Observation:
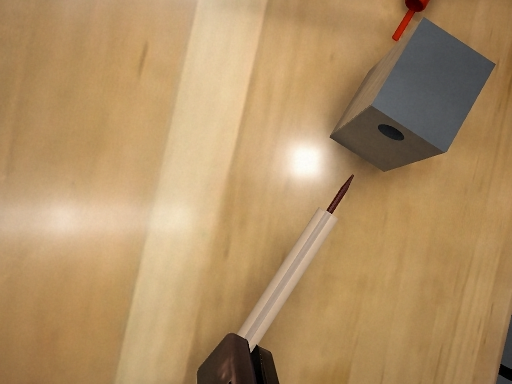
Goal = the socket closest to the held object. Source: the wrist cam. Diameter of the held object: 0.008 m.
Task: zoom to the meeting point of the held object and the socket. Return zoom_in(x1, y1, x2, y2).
zoom_in(300, 70, 460, 230)
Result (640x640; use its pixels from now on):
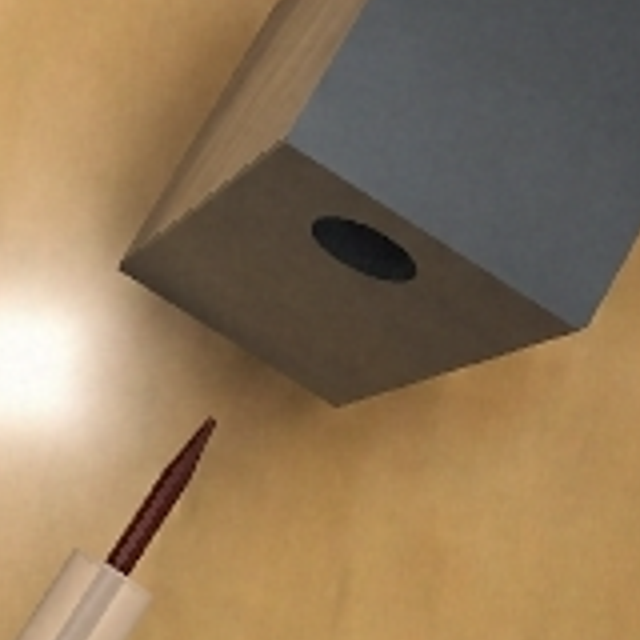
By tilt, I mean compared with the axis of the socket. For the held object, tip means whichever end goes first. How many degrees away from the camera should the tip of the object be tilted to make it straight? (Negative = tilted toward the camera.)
4.1°
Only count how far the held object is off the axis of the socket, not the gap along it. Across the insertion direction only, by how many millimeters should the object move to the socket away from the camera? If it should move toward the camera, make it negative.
-5.4 mm
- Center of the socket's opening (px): (363, 250)
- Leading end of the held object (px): (212, 419)
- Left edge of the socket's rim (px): (312, 223)
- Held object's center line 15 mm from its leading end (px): (119, 563)
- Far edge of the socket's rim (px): (351, 268)
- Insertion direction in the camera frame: [0.52, -0.85, 0.12]
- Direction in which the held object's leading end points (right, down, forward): [0.55, -0.83, 0.04]
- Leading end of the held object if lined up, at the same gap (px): (260, 426)
